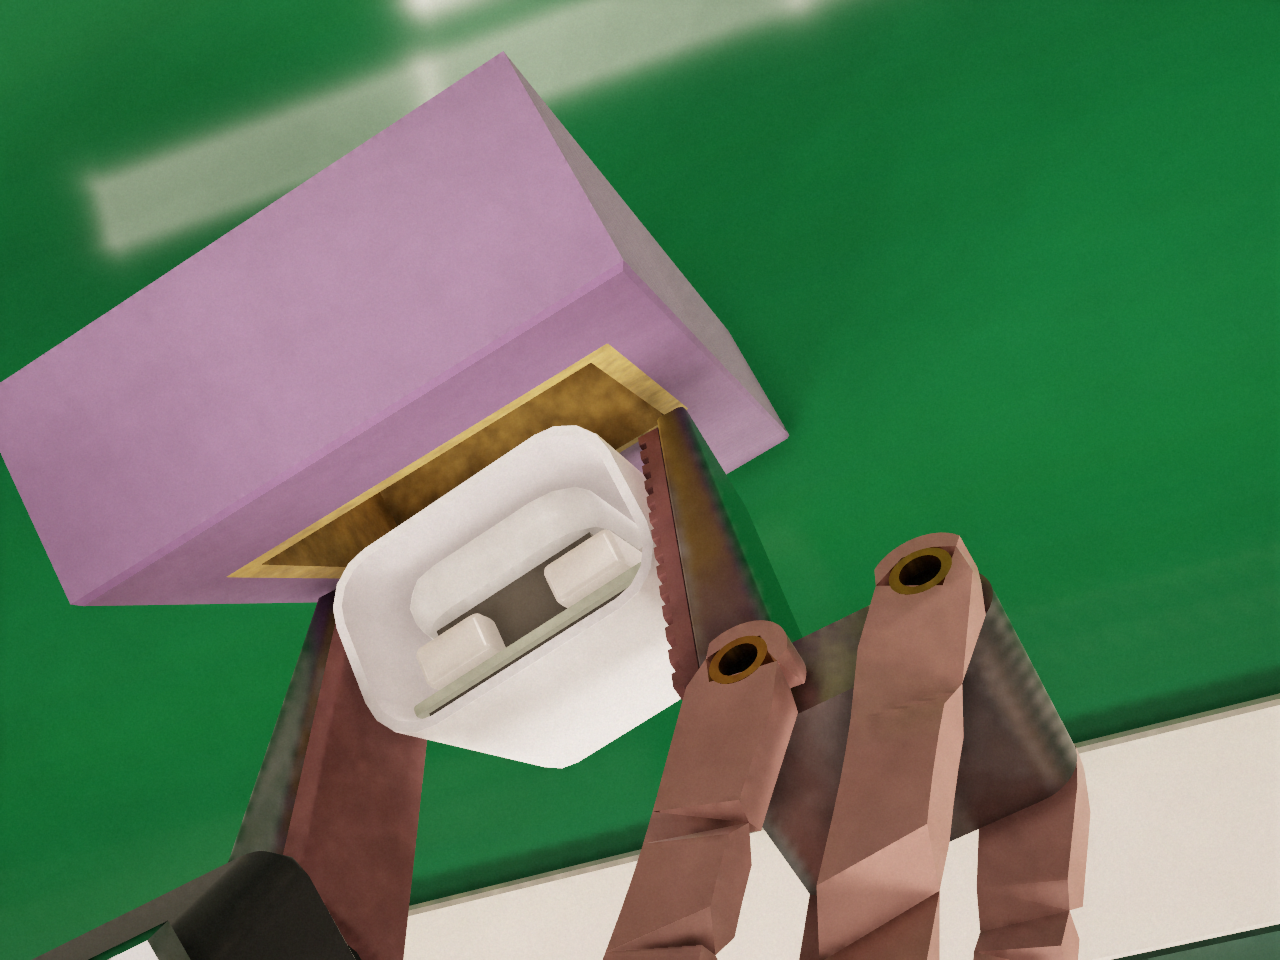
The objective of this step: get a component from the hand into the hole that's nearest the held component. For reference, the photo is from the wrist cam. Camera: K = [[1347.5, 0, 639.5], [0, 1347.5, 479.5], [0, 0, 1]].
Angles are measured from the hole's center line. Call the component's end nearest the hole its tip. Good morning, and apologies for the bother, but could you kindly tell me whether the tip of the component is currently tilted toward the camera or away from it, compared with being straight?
Away
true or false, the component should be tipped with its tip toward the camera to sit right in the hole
true
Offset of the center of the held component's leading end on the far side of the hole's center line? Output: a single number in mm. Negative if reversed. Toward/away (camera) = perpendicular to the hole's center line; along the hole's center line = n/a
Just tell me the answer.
12.4
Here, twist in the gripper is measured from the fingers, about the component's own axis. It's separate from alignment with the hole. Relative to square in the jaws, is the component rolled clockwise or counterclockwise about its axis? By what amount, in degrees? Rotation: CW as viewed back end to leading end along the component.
counterclockwise, 1°
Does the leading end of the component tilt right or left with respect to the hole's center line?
right
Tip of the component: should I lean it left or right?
Left.
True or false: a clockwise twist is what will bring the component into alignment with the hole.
True
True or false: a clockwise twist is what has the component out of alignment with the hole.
False
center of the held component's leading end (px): (523, 536)
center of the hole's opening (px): (489, 482)
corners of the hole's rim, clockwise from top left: (261, 564), (590, 362), (671, 416), (414, 570)
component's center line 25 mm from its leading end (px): (593, 682)
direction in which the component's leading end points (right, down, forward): [-0.42, -0.79, 0.45]
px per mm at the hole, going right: 7.2
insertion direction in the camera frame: [-0.48, -0.86, 0.18]
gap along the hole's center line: 6.9 mm
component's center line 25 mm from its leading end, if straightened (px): (604, 687)
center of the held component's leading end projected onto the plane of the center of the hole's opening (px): (502, 496)
